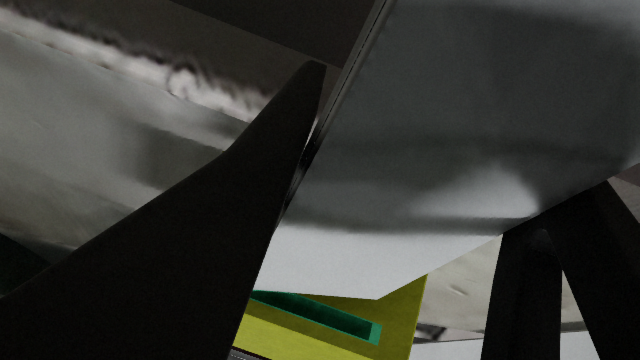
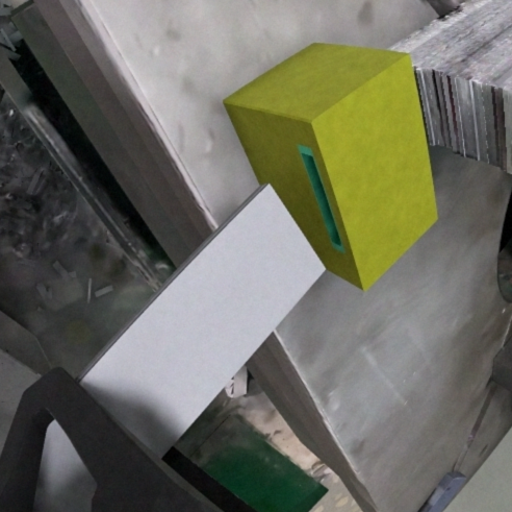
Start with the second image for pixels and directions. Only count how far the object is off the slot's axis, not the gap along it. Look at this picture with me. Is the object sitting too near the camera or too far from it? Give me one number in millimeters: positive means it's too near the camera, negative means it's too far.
-4.3 mm
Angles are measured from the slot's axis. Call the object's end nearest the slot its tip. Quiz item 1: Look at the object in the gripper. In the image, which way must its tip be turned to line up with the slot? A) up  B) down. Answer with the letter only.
B
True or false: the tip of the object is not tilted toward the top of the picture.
False
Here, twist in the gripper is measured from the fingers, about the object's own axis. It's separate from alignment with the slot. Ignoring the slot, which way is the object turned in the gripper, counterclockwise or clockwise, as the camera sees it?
It's turned counterclockwise in the gripper.
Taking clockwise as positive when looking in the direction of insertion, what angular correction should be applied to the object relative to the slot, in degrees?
15°
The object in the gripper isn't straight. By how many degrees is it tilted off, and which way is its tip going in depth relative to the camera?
3°, tip away from the camera
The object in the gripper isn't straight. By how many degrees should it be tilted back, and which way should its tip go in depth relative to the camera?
3°, tip toward the camera
